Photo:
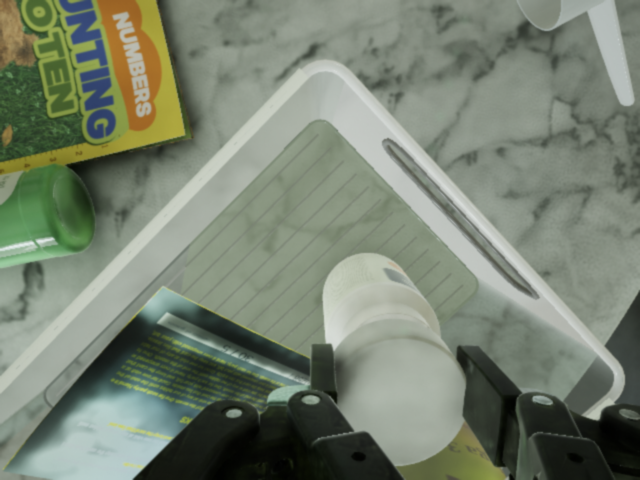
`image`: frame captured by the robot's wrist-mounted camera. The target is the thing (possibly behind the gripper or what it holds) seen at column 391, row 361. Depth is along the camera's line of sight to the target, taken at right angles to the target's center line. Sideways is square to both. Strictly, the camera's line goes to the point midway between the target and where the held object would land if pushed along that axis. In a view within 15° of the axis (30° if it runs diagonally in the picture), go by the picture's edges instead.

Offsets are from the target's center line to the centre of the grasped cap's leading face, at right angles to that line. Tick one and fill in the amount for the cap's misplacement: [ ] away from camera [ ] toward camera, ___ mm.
Toward camera, 3.5 mm
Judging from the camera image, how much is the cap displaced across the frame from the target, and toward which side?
3.0 mm toward the left
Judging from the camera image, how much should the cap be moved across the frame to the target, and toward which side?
3.0 mm toward the right
